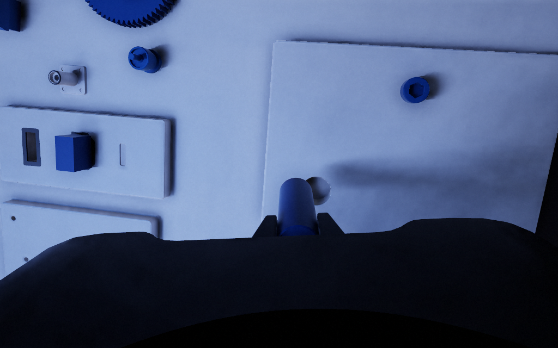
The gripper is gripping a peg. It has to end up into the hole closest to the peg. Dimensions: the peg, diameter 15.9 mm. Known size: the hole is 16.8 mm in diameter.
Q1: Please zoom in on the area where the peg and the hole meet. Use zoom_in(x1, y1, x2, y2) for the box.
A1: zoom_in(240, 120, 380, 260)
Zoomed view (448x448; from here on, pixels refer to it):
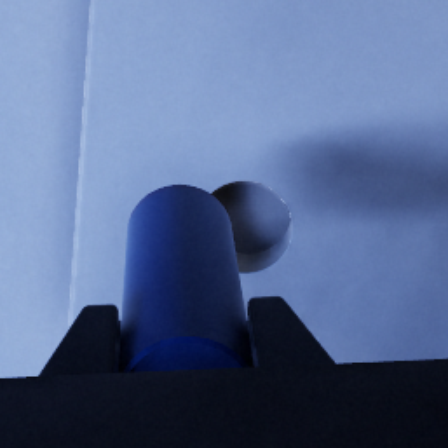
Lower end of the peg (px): [179, 232]
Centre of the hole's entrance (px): [244, 227]
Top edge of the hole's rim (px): [245, 181]
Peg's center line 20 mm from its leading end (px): [181, 289]
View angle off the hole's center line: 13°
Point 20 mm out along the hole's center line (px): [239, 255]
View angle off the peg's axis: 23°
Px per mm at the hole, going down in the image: 5.4
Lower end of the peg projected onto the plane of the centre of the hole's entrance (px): [196, 192]
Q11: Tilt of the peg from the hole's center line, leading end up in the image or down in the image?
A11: Up
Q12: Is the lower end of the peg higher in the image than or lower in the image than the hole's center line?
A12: Higher
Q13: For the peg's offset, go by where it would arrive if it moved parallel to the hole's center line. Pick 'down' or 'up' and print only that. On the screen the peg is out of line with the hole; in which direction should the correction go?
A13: down
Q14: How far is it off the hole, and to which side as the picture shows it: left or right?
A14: 8.6 mm to the left
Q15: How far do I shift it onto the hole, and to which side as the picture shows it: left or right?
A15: 8.6 mm to the right
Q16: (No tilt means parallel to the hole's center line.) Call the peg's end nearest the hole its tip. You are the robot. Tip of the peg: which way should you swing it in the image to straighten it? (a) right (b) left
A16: a
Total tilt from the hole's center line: 11°
